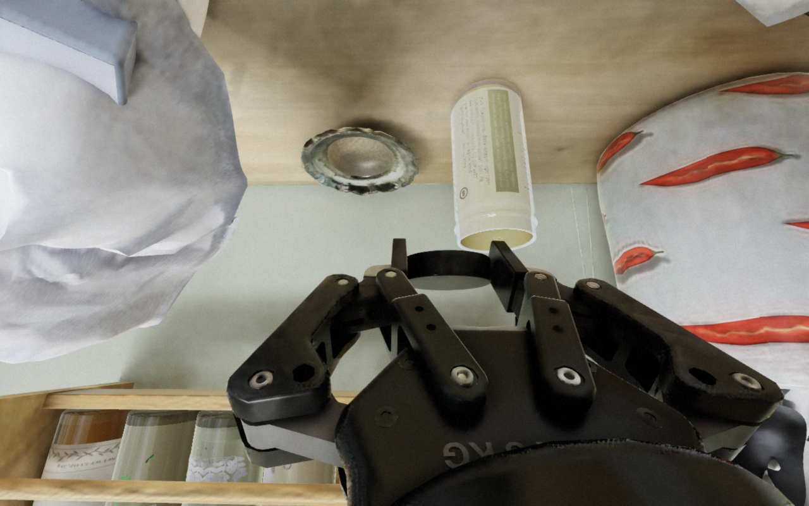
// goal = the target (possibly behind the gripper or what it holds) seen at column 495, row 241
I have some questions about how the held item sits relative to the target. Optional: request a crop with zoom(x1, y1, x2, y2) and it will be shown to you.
zoom(320, 120, 620, 420)
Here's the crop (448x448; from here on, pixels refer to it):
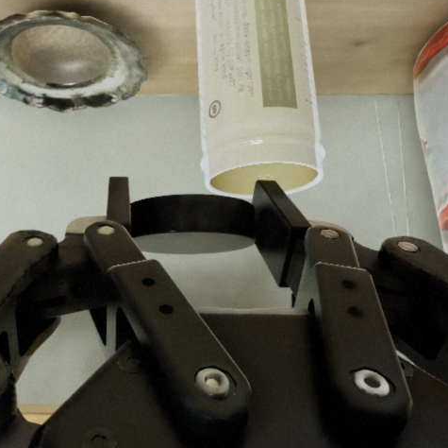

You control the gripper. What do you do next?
Move the held item 29.5 mm to the right and 8.6 mm away from the viewer. Then push it straight on.
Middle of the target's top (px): (262, 181)
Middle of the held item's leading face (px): (186, 211)
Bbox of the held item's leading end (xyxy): [121, 193, 254, 225]
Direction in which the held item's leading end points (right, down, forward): [0.01, -0.96, 0.27]
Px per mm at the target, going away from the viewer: 0.8
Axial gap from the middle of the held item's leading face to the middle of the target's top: 13.0 mm
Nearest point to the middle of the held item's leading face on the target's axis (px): (264, 213)
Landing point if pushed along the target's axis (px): (185, 179)
